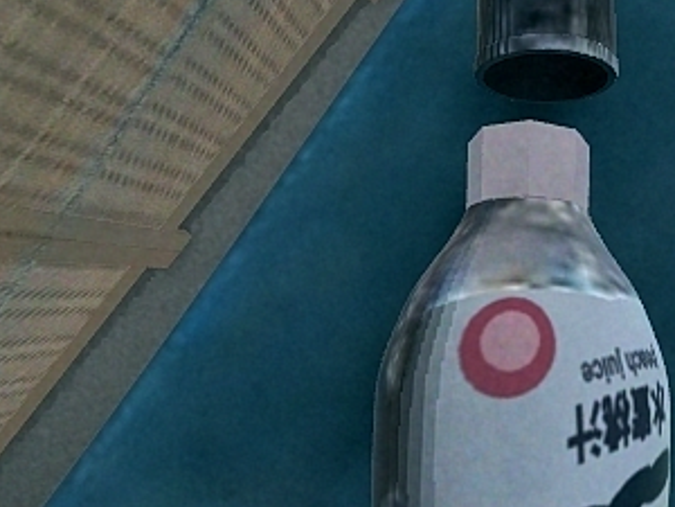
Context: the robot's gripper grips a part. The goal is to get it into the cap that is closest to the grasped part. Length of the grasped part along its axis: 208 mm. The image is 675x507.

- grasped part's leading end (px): [528, 144]
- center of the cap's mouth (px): [545, 79]
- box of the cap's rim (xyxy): [482, 53, 608, 101]
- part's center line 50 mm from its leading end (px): [524, 360]
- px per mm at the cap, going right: 4.3
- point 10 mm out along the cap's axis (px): [545, 124]
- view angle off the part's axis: 70.0 deg
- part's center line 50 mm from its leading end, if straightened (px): [527, 360]
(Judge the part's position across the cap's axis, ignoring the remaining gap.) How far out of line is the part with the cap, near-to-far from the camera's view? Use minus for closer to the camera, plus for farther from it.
-3.7 mm
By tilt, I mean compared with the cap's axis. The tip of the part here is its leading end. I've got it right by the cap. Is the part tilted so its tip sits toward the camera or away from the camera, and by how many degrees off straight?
Tip away from the camera, 5.4°
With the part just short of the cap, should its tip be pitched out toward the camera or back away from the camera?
Out toward the camera
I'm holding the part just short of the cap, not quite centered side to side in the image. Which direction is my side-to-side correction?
Rightward.
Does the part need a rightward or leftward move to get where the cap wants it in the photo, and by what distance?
Rightward, 3.8 mm
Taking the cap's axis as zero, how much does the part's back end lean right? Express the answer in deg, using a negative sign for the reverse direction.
-0.8
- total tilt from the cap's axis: 5.5 deg
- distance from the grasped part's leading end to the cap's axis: 5.3 mm
